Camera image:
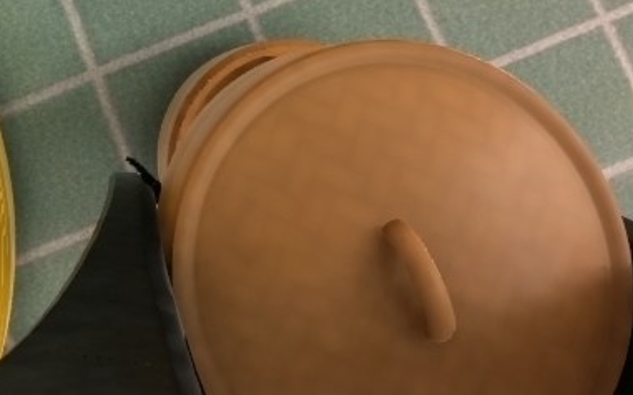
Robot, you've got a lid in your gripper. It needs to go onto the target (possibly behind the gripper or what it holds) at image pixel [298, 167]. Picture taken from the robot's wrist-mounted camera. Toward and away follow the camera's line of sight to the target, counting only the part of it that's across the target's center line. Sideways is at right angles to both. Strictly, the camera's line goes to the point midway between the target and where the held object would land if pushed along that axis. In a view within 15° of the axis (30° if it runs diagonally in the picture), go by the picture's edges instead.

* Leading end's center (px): (351, 242)
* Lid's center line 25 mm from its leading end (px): (430, 288)
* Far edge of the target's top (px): (413, 218)
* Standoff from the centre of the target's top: 56.4 mm
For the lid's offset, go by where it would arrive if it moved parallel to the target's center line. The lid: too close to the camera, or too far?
Too close
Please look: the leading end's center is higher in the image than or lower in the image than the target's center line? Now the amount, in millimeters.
Lower, 8.7 mm
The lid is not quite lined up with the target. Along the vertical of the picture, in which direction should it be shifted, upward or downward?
Upward
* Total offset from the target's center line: 11.4 mm
